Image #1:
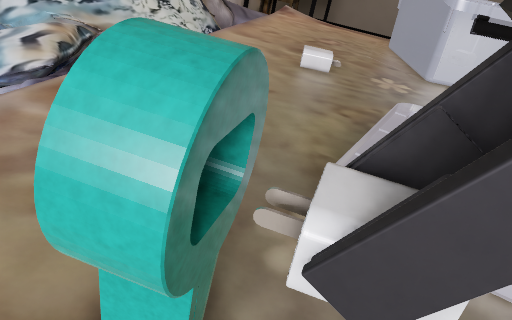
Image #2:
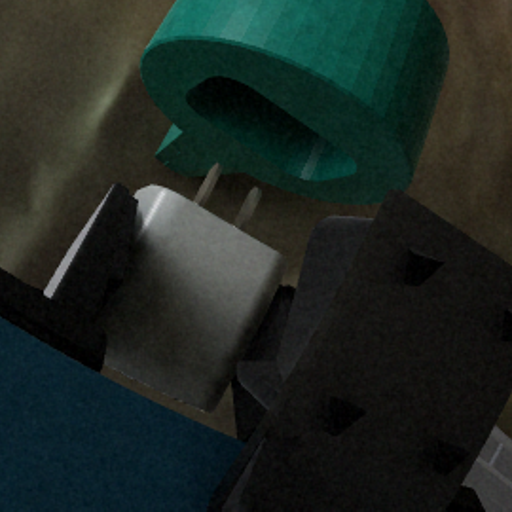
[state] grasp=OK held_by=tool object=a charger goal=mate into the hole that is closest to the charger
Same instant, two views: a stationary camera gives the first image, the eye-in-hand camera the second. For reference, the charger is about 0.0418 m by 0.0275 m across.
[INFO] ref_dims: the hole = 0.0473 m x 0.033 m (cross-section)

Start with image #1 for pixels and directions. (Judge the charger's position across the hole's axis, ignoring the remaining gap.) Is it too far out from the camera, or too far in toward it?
Too far out from the camera, 2.4 mm.

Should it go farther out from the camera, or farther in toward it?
Farther in toward the camera, 2.4 mm.

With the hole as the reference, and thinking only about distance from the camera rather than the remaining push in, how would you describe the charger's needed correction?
Closer to the camera

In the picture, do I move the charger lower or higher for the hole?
Move it higher in the picture.
